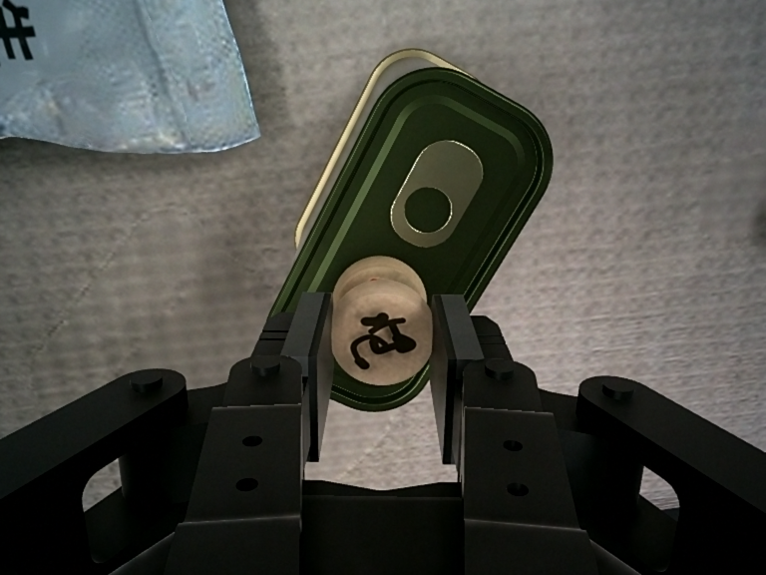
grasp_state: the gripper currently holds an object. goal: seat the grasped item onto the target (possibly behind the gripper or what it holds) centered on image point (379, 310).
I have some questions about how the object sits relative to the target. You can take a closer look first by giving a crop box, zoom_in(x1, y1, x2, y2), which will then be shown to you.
zoom_in(290, 190, 500, 400)
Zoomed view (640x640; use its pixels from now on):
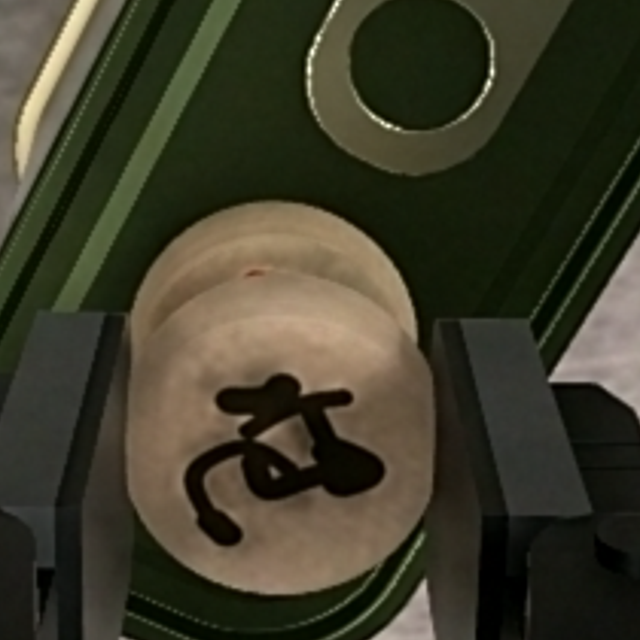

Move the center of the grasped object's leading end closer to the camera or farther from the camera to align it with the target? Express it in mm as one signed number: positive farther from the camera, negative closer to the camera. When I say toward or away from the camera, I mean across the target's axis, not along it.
2.1

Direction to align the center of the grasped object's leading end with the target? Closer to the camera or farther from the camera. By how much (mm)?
2.1 mm farther

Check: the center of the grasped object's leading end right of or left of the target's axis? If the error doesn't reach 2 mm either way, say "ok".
ok

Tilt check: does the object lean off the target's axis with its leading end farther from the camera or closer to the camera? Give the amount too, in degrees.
1 deg closer

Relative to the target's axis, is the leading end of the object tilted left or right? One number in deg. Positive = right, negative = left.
1
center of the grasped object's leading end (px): (280, 405)
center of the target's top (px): (274, 367)
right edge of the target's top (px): (413, 359)
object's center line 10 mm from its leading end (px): (280, 464)
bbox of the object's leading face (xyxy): [130, 266, 431, 536]
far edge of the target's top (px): (280, 491)
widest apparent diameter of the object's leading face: 301 px
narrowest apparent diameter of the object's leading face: 269 px
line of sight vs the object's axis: 26 deg
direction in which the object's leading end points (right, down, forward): [0.00, -0.39, 0.92]
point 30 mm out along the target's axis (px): (282, 536)
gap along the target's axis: 12.3 mm
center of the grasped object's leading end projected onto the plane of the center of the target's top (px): (277, 344)
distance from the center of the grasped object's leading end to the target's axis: 2.1 mm
